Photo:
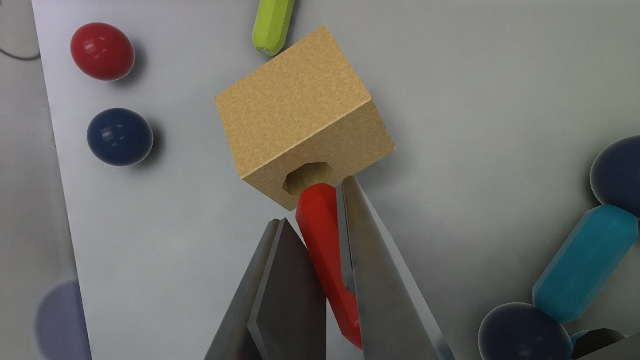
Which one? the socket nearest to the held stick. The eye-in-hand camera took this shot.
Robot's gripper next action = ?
Swing the held stick's tail end 4° to the near side, pivoting on its leading end. Shift the held stick 3.9 mm to the far side. Then push it straight in.
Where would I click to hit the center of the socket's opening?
(308, 179)
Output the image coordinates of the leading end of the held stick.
(314, 192)
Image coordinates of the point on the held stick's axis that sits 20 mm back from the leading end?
(337, 244)
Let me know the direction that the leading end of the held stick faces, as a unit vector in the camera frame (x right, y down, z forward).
[-0.37, -0.80, 0.46]
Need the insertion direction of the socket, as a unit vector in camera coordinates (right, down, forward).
[-0.36, -0.78, 0.52]
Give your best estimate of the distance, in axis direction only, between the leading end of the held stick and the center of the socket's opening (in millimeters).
8.1 mm
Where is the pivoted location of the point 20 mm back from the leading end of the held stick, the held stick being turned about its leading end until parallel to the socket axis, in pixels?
(337, 243)
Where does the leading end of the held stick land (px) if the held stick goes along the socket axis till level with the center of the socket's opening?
(306, 173)
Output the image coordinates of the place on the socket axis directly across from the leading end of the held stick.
(316, 197)
